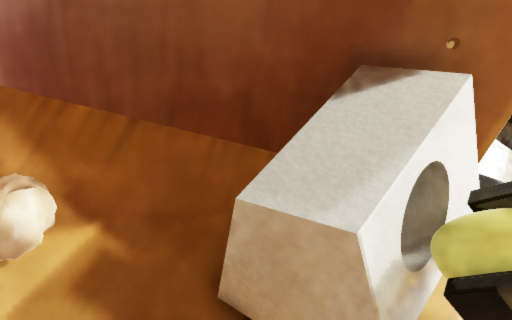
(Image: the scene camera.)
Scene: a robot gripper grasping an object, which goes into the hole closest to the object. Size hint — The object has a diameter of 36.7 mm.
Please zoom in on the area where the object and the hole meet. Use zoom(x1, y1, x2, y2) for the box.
zoom(252, 60, 512, 320)
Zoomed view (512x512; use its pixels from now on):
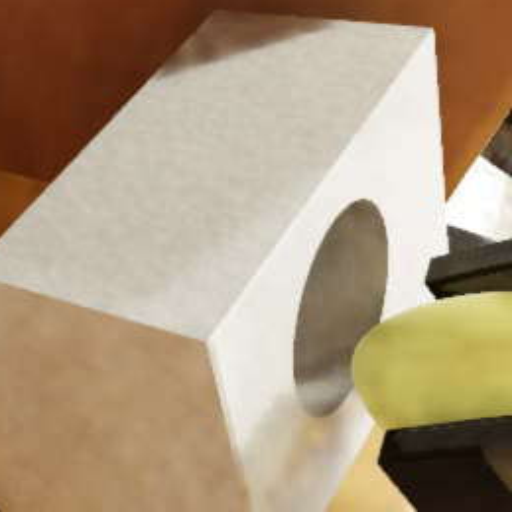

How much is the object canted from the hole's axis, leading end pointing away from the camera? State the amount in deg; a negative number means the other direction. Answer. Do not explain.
-0.4

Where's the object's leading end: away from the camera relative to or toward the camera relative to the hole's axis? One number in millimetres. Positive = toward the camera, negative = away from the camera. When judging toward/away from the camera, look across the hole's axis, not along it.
-10.3

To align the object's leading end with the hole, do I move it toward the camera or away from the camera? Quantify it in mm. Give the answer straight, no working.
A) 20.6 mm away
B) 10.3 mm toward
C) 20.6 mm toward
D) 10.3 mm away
B

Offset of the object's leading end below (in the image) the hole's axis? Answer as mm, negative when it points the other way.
7.7

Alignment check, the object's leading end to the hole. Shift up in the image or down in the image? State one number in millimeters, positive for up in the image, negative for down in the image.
7.7

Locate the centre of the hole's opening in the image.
[343, 309]

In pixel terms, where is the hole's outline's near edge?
[301, 296]

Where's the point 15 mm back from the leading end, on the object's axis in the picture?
[439, 380]

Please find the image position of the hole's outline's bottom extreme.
[316, 418]

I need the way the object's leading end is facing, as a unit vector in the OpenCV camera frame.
[-0.77, -0.17, 0.61]

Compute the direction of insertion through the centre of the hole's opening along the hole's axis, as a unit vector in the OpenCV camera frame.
[-0.77, -0.18, 0.61]

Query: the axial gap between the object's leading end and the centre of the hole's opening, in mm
0.2

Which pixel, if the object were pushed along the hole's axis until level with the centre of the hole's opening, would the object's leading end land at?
[353, 357]
